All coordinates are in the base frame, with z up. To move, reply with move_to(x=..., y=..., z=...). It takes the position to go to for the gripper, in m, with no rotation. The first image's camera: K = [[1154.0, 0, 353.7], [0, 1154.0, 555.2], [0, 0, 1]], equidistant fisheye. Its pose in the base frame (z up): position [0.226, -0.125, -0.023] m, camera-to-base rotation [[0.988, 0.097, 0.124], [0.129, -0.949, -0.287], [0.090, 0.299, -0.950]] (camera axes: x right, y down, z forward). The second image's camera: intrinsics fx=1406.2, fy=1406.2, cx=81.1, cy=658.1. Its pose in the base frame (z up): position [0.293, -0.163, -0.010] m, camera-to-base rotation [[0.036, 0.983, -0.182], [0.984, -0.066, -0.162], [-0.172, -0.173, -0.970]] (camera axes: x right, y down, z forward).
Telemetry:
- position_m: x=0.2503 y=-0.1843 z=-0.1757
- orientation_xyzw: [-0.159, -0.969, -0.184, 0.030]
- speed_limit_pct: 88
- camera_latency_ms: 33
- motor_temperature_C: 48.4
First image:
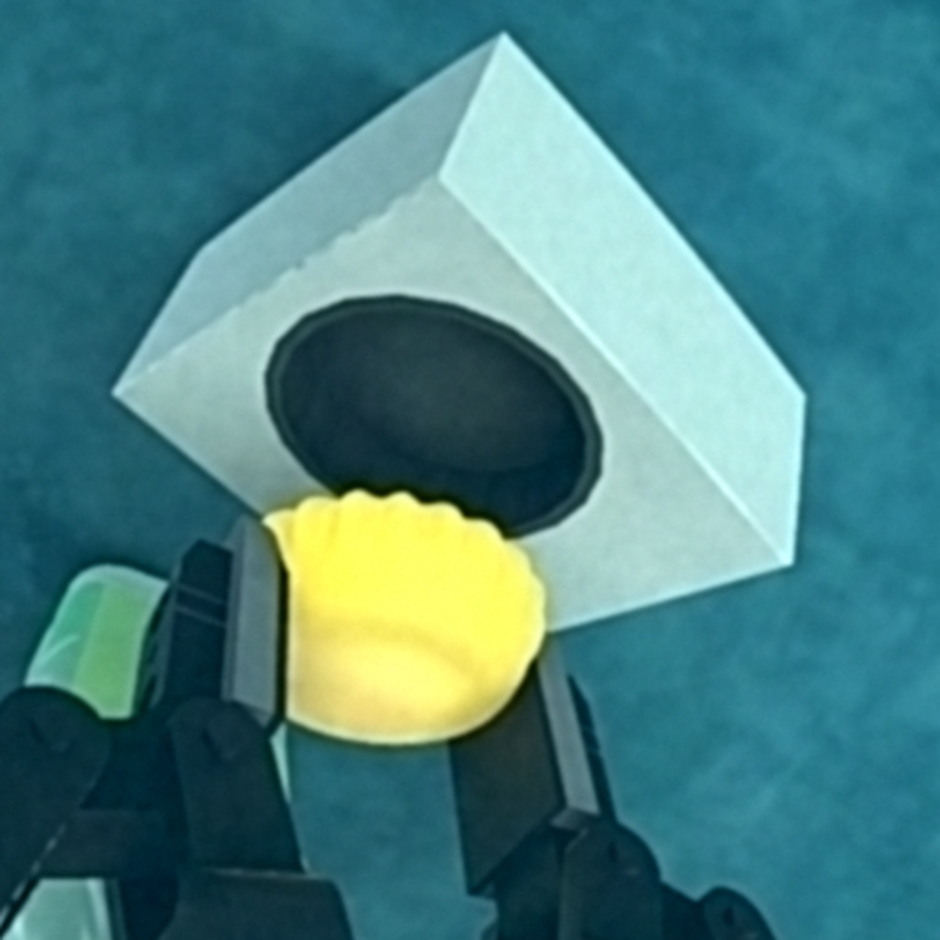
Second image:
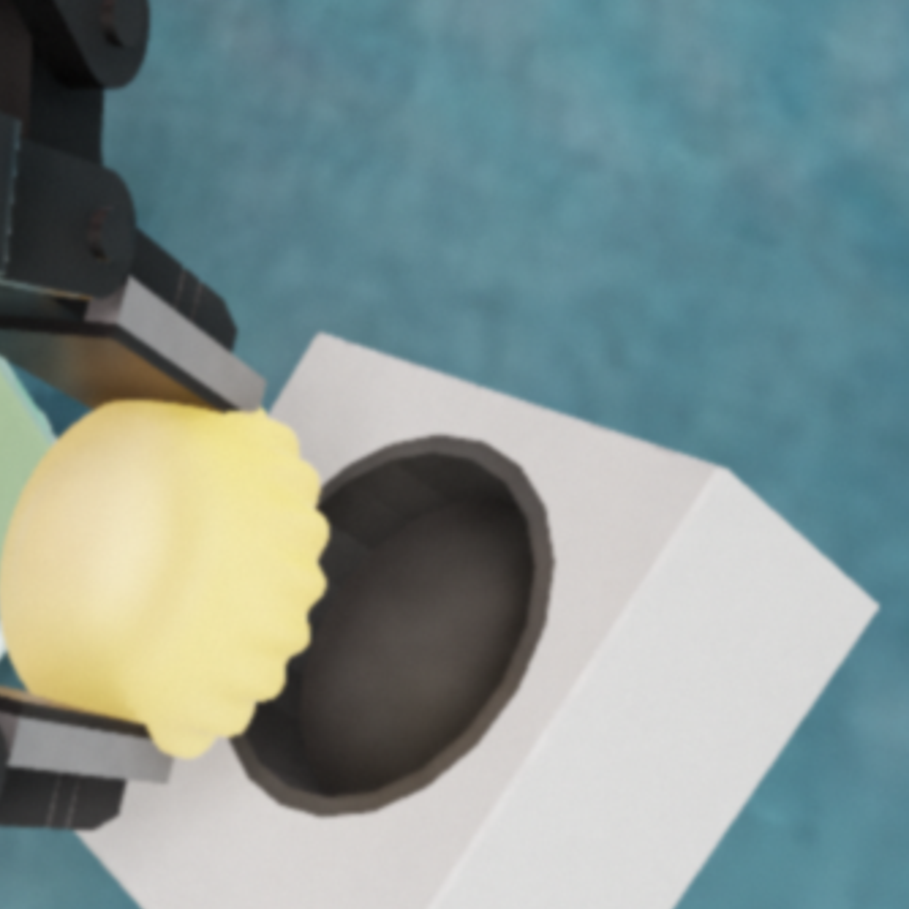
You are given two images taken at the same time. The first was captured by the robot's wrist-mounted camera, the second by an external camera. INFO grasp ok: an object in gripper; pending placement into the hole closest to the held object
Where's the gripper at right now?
x=0.2503 y=-0.1843 z=-0.1757
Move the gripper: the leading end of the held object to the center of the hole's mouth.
move_to(x=0.2548, y=-0.1628, z=-0.1836)
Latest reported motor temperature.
48.4 C
